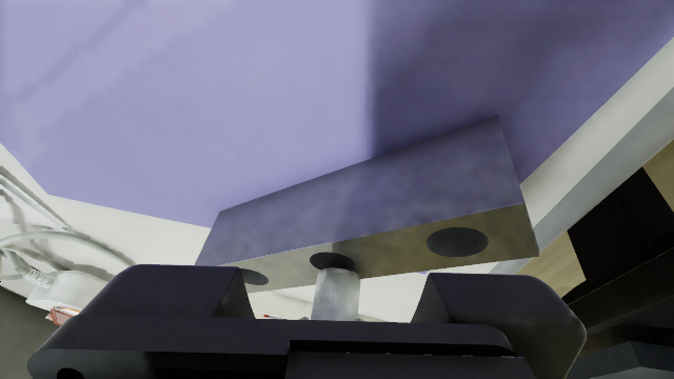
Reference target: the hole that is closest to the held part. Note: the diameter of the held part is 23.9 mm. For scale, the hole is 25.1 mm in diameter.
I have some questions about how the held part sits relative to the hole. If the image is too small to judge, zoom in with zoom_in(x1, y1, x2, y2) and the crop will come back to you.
zoom_in(270, 240, 390, 360)
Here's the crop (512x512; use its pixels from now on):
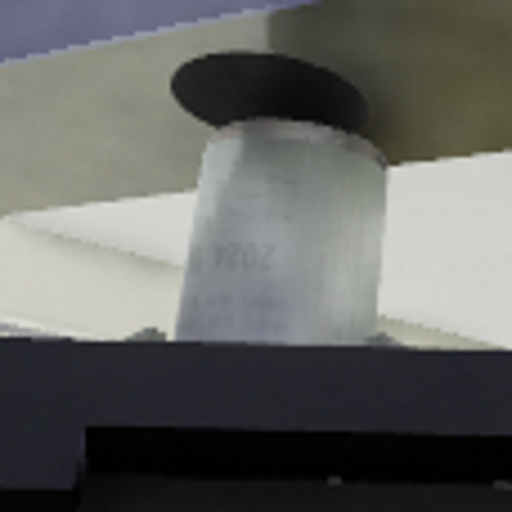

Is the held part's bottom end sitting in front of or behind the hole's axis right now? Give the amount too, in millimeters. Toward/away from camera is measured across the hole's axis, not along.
behind, 8 mm

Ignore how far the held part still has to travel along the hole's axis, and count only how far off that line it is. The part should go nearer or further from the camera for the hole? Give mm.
Nearer, 8 mm.

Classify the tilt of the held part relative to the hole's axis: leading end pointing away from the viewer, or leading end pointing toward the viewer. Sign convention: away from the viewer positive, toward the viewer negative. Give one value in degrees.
-6

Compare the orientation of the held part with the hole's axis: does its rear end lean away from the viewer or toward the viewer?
away

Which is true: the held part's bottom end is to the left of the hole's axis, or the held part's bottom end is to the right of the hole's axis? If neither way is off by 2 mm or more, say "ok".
right

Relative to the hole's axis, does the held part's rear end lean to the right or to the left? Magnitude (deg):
right, 1 degree

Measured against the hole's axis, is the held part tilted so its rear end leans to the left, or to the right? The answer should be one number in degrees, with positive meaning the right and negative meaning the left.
1

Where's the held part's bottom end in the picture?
[298, 146]

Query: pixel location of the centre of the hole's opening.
[268, 100]

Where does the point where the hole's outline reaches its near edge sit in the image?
[274, 53]

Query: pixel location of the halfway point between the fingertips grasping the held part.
[257, 362]

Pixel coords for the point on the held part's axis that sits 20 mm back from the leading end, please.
[278, 308]

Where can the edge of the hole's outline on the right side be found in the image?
[367, 116]

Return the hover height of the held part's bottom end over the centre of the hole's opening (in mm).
2 mm

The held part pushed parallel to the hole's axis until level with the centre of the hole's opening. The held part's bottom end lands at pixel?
[300, 133]

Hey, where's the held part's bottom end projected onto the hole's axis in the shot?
[266, 113]
